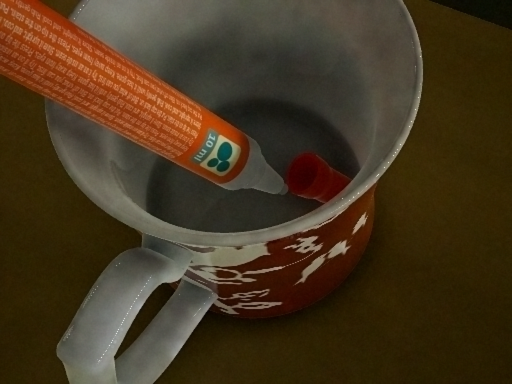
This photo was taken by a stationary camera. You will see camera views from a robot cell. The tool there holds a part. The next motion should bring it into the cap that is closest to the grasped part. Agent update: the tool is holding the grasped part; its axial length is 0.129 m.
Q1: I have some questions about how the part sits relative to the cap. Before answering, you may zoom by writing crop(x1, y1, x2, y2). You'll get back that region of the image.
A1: crop(190, 110, 340, 260)
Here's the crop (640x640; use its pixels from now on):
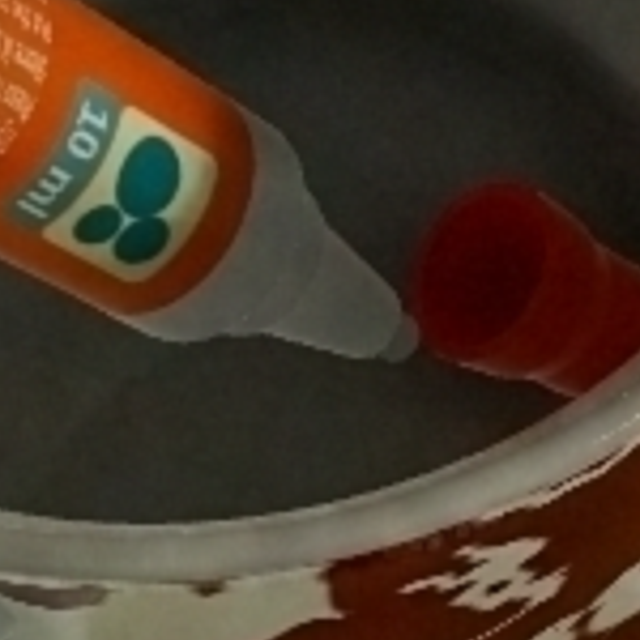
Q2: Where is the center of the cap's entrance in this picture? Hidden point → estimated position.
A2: (481, 270)
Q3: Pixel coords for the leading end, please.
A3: (404, 341)
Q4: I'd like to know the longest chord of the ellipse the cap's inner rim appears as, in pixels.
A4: 159 px
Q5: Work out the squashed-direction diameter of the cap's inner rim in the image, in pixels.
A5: 111 px
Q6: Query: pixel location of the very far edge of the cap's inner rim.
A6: (431, 248)
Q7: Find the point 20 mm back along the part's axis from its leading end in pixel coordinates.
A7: (248, 251)
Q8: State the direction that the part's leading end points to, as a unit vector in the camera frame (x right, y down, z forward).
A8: [0.58, 0.31, 0.75]
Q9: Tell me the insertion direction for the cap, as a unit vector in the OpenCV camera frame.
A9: [0.70, 0.29, 0.65]
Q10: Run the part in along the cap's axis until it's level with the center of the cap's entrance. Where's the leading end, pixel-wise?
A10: (477, 373)
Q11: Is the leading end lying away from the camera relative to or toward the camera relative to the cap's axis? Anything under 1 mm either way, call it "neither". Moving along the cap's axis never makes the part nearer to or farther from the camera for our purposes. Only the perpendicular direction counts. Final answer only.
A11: Toward
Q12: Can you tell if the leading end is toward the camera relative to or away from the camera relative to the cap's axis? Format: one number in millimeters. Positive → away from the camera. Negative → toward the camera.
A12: -4.4
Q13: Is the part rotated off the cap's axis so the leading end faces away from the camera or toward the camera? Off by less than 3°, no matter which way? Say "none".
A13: Away
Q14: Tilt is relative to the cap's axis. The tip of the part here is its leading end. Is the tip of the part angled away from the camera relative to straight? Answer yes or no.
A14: yes
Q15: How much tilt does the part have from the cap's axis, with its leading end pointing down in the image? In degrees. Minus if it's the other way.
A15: 4
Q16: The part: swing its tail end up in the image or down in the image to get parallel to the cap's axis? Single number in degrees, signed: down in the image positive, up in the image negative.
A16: 4
